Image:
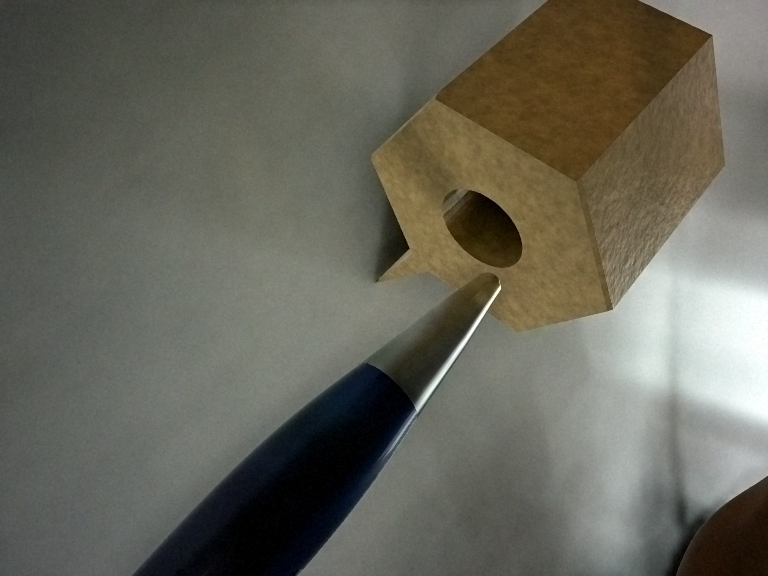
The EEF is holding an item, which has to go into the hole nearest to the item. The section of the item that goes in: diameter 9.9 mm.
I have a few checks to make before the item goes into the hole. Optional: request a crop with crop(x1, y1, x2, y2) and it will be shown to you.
crop(280, 100, 660, 480)
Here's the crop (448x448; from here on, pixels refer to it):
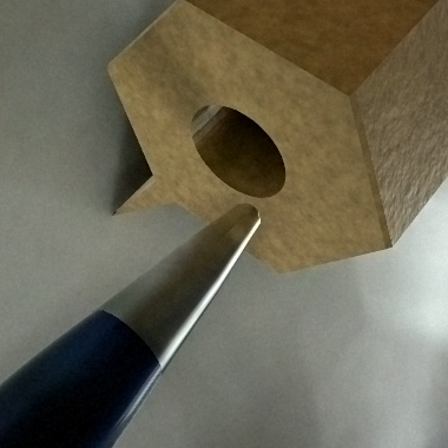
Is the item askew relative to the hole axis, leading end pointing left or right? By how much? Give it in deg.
Right, 1°
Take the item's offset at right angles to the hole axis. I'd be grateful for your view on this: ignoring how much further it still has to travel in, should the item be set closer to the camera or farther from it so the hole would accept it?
closer
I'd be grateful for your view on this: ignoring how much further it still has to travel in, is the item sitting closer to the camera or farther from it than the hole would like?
farther
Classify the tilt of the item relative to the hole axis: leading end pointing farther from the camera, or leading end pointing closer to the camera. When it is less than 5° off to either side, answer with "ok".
ok
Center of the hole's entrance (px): [236, 152]
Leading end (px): [251, 212]
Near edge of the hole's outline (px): [259, 125]
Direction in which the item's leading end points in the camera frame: [0.67, -0.62, 0.41]
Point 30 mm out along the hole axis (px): [23, 371]
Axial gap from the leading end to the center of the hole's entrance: 2.3 mm
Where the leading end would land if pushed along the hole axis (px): [264, 197]
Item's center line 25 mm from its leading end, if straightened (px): [83, 395]
